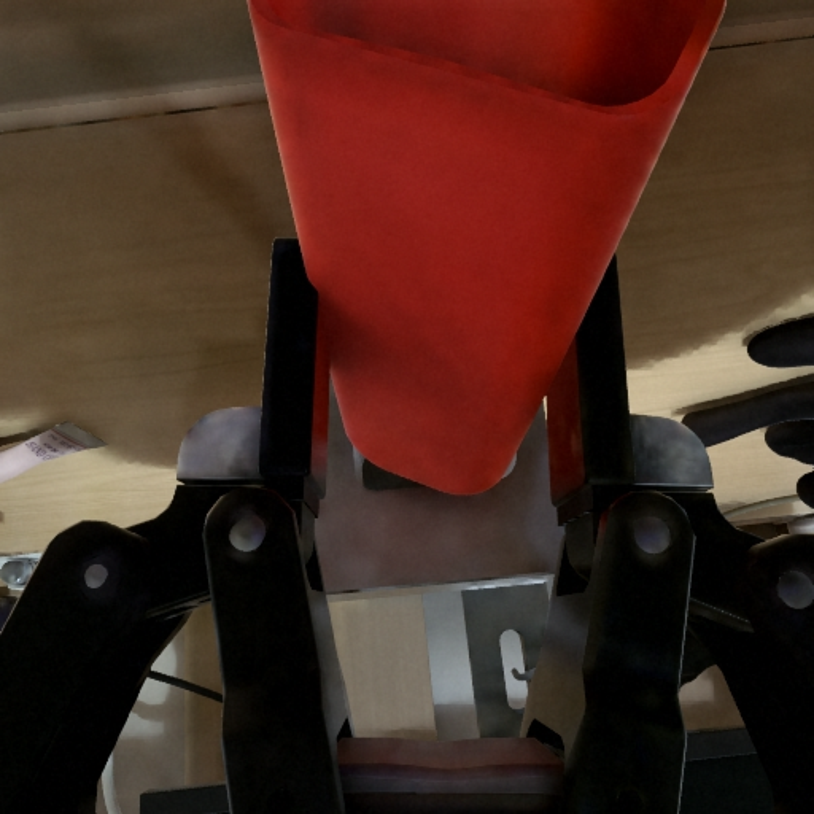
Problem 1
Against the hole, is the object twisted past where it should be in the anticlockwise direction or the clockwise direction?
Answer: clockwise
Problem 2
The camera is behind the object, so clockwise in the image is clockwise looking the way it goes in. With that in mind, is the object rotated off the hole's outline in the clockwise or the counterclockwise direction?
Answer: It's rotated off in the clockwise direction.
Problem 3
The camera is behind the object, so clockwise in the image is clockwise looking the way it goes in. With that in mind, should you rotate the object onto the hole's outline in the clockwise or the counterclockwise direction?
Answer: Rotate it in the counterclockwise direction.
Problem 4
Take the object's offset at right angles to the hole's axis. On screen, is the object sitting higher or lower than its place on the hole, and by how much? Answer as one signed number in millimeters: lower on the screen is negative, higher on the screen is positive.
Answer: -3.2 mm
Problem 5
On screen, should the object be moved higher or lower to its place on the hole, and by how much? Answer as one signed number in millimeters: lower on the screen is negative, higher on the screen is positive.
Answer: +3.2 mm
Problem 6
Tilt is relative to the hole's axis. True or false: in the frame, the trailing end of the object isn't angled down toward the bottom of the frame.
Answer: True
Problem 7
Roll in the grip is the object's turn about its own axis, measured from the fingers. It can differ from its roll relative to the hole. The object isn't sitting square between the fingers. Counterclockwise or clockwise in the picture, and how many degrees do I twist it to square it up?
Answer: Counterclockwise, 21°
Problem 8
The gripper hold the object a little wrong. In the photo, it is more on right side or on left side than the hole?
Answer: Left side
